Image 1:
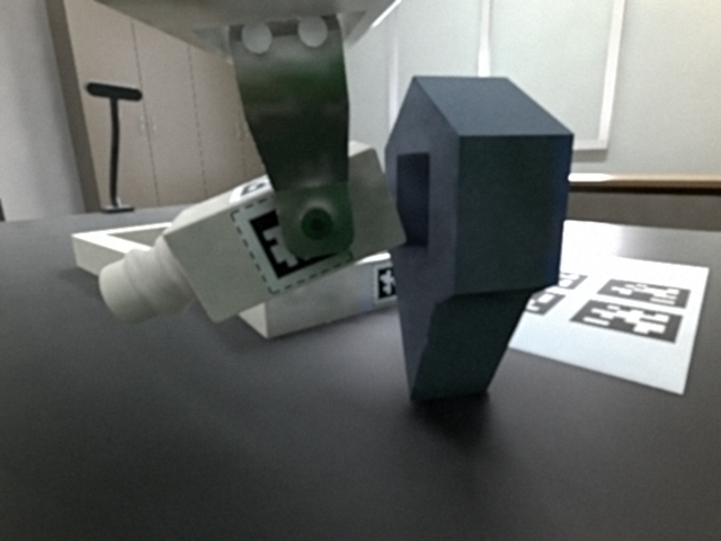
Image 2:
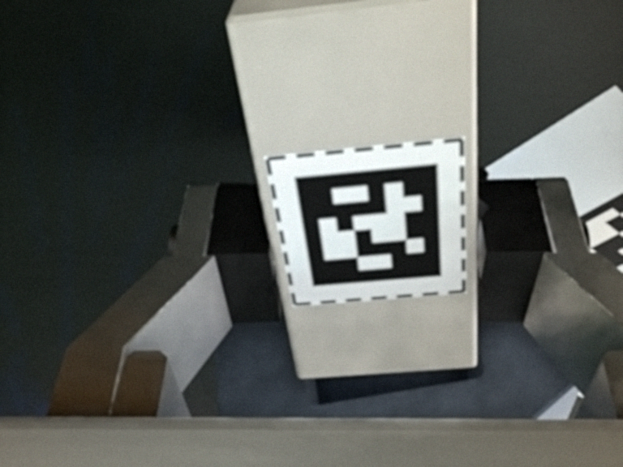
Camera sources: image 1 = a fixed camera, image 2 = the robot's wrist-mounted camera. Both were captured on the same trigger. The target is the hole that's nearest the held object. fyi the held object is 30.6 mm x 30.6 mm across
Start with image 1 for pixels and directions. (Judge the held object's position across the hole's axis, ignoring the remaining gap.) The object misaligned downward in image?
No
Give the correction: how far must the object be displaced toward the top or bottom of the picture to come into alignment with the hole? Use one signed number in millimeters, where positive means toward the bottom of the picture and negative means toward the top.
+6.2 mm
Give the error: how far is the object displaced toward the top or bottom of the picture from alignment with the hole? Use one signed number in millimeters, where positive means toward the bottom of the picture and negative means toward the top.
-6.2 mm
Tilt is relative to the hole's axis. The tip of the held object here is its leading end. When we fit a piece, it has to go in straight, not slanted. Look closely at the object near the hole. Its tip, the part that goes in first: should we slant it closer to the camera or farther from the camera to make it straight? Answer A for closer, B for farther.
B
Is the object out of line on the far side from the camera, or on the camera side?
On the camera side, 0.8 mm.
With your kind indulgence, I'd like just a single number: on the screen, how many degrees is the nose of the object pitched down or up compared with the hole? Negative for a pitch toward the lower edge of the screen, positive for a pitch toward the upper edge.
+20°
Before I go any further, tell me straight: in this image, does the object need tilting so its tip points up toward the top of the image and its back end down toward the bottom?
No
